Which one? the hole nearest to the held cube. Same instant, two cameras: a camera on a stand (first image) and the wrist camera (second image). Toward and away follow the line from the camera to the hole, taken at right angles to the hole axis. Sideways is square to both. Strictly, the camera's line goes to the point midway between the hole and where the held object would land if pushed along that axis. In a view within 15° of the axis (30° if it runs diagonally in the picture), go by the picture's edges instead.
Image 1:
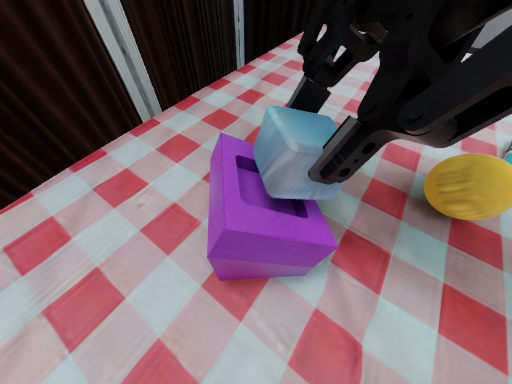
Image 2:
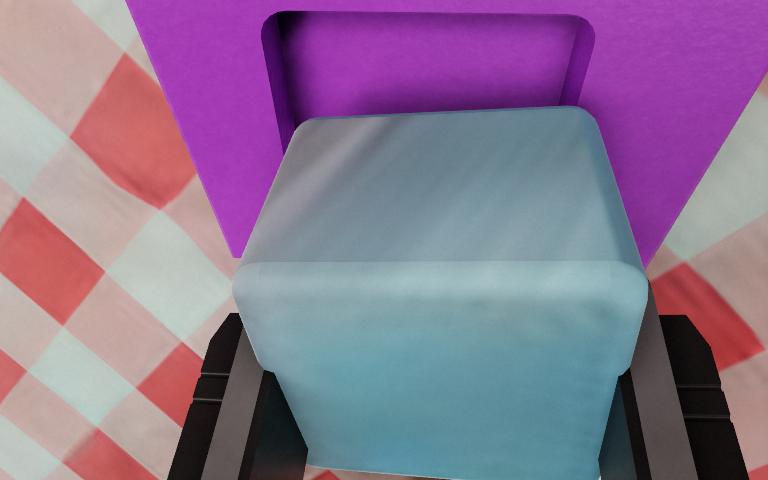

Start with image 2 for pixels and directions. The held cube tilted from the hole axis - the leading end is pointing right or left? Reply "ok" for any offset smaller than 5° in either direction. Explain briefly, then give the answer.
Leading end at (444, 226)
30 mm back along its center line: (438, 350)
If it were straight, that would be at (443, 368)
The difference has a component of 6.2 px left
At about 6.22 px/mm, that's 6.2 / 6.22 = 1.0 mm
Its back end leans asin(1.0 / 30) = 2° that way, so its leading end points right
=> ok
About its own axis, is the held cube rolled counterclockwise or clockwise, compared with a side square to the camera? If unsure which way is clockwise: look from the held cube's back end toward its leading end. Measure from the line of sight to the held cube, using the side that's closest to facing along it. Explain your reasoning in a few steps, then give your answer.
Across its leading end, its midline runs from (316, 228) to (581, 224)
Square to the camera, that would run from (314, 220) to (580, 232)
So it's rolled about 5° counterclockwise
=> counterclockwise
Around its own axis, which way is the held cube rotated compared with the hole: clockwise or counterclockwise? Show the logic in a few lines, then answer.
Across its leading end, its midline runs from (316, 228) to (581, 224)
Matched to the hole, that would run from (314, 218) to (579, 235)
So it's rolled about 6° counterclockwise
=> counterclockwise
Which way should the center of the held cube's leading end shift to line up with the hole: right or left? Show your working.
Leading end at (444, 226), hole at (419, 146)
Gap along the axis ≈ 9.2 mm
Pushed straight in, it lands at (444, 191)
Its miss has a component of 25.3 px right
Scale that way ≈ 5.06 px/mm
Offset = 25.3 / 5.06 = 5.0 mm
=> left
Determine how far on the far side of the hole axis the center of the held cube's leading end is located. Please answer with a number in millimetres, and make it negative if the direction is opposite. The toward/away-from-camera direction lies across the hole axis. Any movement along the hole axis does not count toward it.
12.8
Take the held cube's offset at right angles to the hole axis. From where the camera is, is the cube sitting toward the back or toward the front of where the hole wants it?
back
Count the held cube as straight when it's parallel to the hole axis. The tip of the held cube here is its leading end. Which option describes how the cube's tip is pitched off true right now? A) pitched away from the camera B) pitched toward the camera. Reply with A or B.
A
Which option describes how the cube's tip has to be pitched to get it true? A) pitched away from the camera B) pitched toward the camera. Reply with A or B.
B
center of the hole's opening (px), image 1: (271, 184)
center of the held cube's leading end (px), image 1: (290, 175)
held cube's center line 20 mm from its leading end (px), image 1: (302, 153)
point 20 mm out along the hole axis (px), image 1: (286, 163)
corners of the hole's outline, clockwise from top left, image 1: (234, 153), (291, 171), (313, 220), (241, 204)
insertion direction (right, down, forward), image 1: [-0.44, 0.69, 0.58]
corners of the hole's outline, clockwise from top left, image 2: (247, 10), (609, 14), (538, 238), (299, 229)
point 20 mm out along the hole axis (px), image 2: (416, 229)
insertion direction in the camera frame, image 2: [0.07, -0.80, 0.60]
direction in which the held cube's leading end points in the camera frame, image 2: [0.11, -0.67, 0.73]
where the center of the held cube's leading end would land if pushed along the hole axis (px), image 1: (284, 184)
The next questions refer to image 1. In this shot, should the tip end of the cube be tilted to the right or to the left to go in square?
It should be tilted to the left.
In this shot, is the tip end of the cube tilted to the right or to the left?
It's tilted to the right.
